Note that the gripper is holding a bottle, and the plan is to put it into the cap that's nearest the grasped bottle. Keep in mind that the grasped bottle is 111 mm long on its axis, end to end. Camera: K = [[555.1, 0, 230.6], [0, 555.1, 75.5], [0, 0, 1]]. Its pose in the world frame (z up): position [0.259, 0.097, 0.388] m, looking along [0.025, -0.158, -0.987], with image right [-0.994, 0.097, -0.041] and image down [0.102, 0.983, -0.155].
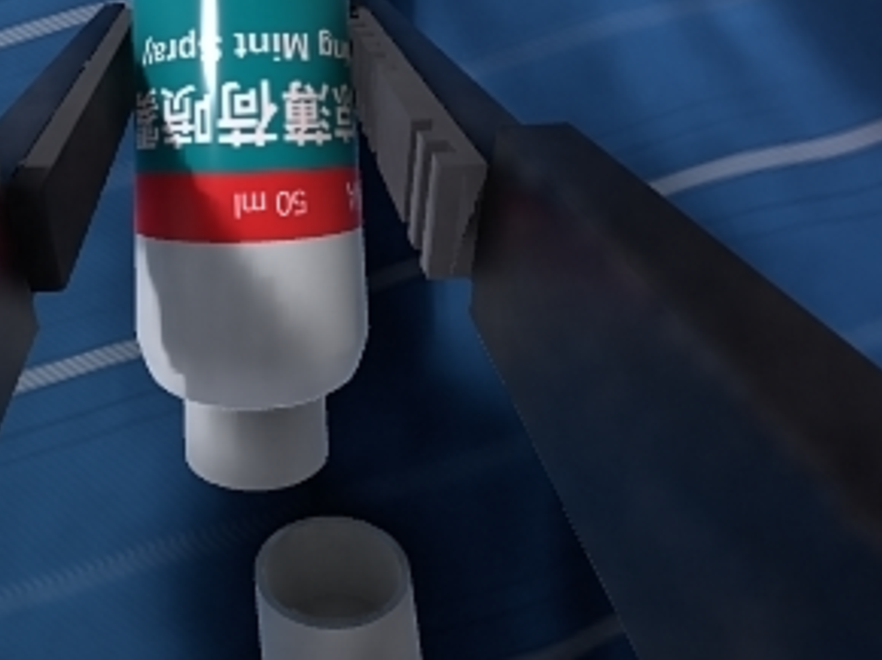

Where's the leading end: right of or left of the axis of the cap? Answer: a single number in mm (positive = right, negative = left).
-9.4
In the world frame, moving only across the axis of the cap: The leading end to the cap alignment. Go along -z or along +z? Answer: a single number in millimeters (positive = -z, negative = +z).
12.2
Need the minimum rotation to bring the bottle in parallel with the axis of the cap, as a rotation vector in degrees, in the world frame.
[1, 0, 4]
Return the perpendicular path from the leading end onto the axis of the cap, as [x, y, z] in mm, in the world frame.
[-9.5, -0.1, -12.2]
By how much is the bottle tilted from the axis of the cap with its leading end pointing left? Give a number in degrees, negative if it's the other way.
4
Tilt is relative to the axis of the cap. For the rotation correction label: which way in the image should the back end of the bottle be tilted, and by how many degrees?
Left, 4°
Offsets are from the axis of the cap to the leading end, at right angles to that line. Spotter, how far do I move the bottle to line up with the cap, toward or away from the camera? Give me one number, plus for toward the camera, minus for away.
-12.3 mm
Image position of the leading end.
(256, 447)
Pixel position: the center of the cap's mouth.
(330, 565)
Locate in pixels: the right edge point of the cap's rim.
(399, 560)
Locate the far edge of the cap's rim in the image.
(322, 521)
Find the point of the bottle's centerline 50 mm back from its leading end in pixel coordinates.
(243, 104)
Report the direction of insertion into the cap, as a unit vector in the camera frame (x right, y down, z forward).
[0.10, 0.98, -0.15]
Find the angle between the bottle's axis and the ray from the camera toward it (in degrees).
64°
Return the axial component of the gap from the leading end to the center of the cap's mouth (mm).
23.9 mm
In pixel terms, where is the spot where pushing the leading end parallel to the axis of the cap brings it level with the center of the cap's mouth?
(274, 634)
